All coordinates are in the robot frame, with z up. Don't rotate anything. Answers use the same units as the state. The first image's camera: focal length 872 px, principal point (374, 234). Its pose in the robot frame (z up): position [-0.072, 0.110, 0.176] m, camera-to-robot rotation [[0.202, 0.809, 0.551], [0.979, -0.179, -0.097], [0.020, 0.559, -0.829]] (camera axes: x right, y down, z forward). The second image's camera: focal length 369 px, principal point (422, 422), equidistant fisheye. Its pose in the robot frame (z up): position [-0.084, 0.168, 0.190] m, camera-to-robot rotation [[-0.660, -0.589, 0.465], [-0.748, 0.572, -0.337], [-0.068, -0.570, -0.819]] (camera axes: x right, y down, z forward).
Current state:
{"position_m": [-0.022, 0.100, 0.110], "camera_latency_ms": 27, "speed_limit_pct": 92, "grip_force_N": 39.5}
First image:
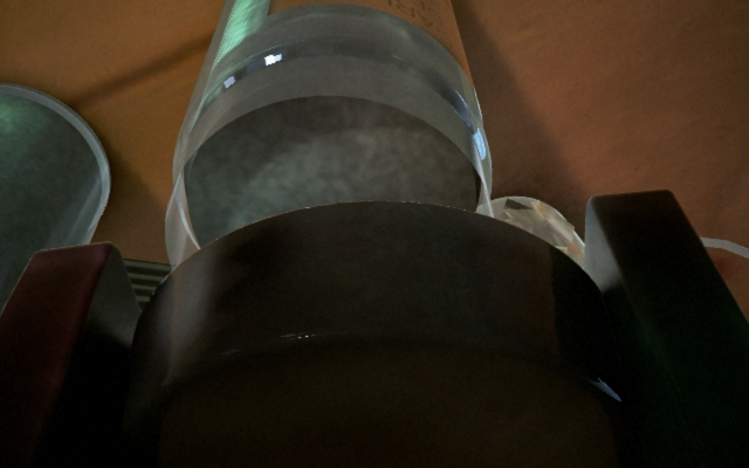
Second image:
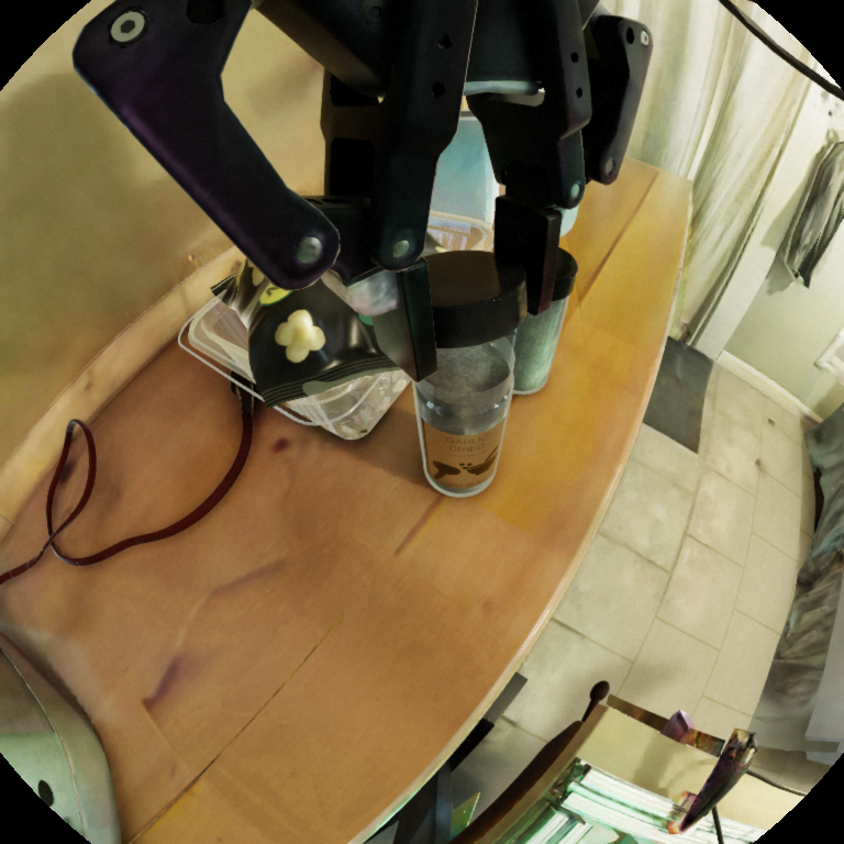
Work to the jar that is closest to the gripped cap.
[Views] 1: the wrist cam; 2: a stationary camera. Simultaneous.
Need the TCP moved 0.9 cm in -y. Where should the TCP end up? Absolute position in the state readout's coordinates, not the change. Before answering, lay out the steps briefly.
Now at [-0.022, 0.100, 0.110]
Move by [0.000, -0.009, 0.000]
x: -0.022 + 0.000 = -0.022
y: 0.100 - 0.009 = 0.091
z: 0.110 + 0.000 = 0.110
Answer: [-0.022, 0.091, 0.110]
